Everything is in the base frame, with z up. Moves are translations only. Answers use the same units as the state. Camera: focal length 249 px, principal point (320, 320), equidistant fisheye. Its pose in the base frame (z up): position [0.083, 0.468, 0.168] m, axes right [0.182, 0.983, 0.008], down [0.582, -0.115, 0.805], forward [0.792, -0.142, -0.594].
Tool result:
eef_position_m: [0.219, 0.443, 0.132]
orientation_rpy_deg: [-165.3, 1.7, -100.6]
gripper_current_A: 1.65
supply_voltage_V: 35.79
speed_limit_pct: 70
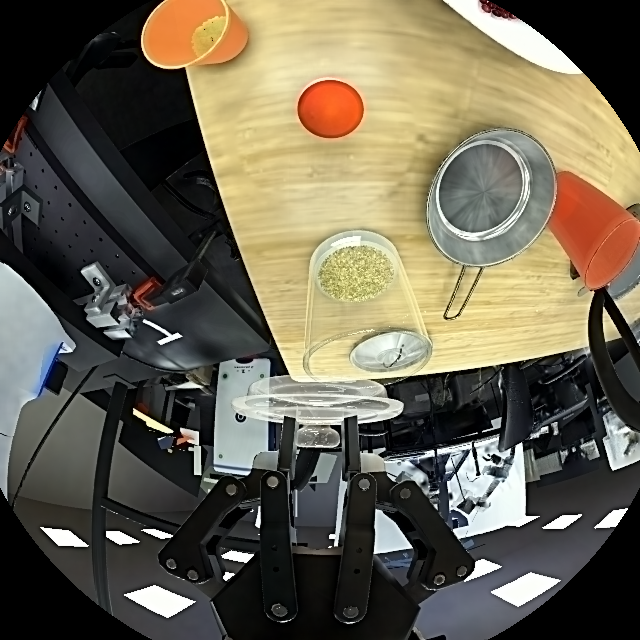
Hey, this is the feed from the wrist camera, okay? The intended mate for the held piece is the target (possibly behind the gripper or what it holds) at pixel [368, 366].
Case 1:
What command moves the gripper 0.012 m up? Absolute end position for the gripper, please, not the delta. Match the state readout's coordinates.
[0.219, 0.443, 0.144]
